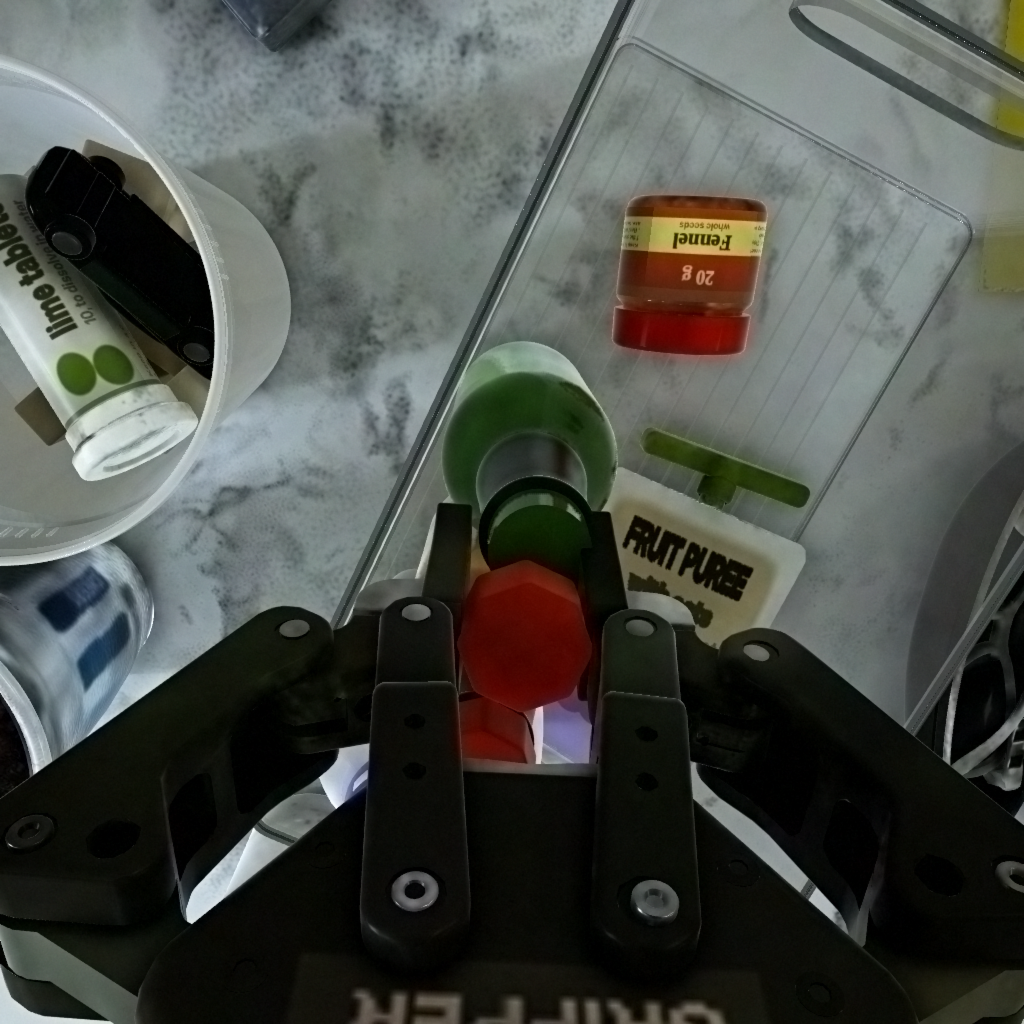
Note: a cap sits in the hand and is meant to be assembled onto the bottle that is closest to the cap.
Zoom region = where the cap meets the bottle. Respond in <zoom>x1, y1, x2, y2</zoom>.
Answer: <zoom>350, 460, 670, 780</zoom>
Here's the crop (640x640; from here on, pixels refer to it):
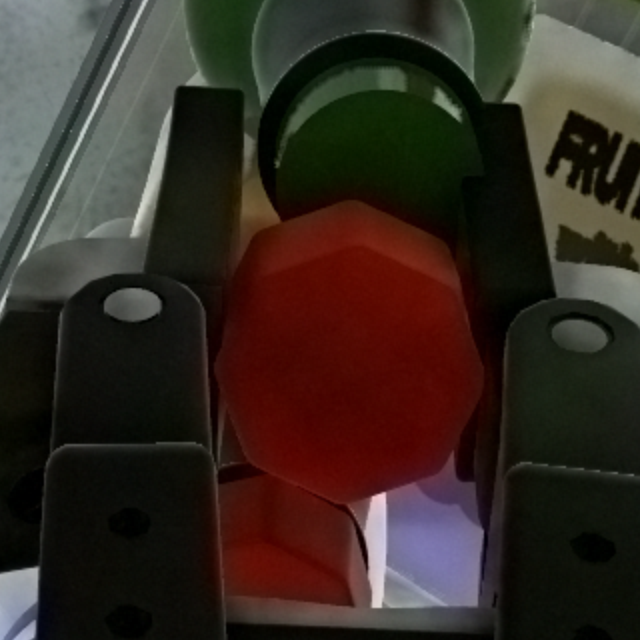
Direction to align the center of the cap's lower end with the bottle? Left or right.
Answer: right
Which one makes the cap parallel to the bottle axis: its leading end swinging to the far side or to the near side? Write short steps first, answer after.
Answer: If it were straight, the cap would be seen about 22° from end-on
It's seen about 17° from end-on
Its tail end leans 22 - 17 = 5° to the near side, so its leading end points to the far side
So: near side
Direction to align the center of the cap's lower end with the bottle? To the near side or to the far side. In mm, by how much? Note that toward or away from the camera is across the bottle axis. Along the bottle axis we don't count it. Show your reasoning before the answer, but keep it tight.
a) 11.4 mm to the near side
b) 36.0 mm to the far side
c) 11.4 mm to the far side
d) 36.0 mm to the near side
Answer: Leading end at (344, 327), bottle at (380, 191)
Gap along the axis ≈ 5.3 mm
Pushed straight on, it lands at (344, 307)
Its miss has a component of 113.0 px to the far side
Scale that way ≈ 9.9 px/mm
Offset = 113.0 / 9.9 = 11.4 mm
So: a
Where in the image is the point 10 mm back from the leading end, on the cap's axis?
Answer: (348, 361)
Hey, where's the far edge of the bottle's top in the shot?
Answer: (387, 291)
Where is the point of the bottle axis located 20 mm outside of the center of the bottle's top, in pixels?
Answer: (388, 263)
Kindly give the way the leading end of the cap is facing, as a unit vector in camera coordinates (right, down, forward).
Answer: [-0.02, -0.18, 0.98]
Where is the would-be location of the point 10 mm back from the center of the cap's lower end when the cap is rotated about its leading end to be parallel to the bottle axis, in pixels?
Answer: (346, 369)
